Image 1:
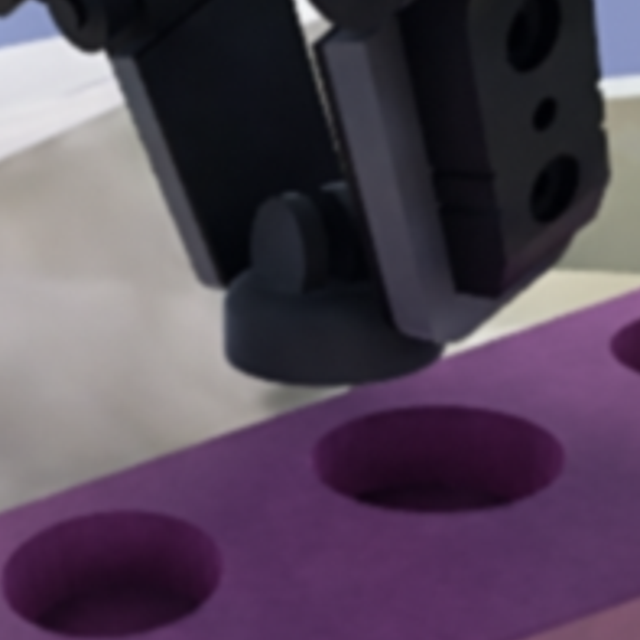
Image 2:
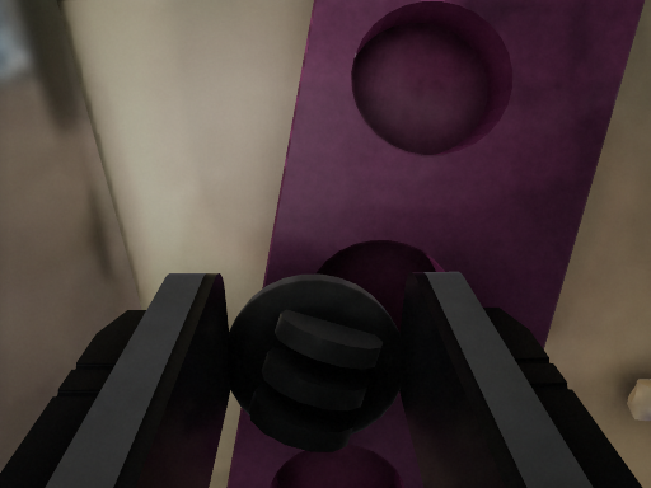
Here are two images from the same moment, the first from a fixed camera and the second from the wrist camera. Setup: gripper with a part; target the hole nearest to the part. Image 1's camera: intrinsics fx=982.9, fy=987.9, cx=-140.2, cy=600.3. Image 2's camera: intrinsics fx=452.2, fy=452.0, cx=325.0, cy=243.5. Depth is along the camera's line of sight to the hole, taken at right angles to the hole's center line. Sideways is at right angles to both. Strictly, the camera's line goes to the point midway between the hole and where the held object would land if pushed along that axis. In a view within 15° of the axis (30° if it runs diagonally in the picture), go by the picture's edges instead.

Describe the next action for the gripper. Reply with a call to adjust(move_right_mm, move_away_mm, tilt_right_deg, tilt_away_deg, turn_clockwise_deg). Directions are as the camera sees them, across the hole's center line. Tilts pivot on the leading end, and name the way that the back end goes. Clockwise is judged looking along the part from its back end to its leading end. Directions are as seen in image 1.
adjust(11.7, -7.2, -4, -3, 0)
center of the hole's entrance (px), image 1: (429, 454)
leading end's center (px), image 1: (329, 350)
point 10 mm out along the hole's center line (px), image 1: (431, 382)
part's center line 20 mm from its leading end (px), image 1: (337, 192)
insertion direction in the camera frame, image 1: [0.27, 0.82, 0.51]
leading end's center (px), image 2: (314, 346)
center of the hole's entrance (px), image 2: (381, 307)
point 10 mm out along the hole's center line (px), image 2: (389, 324)
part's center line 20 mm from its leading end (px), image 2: (316, 393)
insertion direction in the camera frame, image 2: [-0.02, -0.17, 0.99]
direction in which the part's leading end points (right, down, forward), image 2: [-0.03, -0.08, 1.00]
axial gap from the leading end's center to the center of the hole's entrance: 13 mm
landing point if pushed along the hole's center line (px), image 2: (314, 321)
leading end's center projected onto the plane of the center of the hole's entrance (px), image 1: (331, 436)
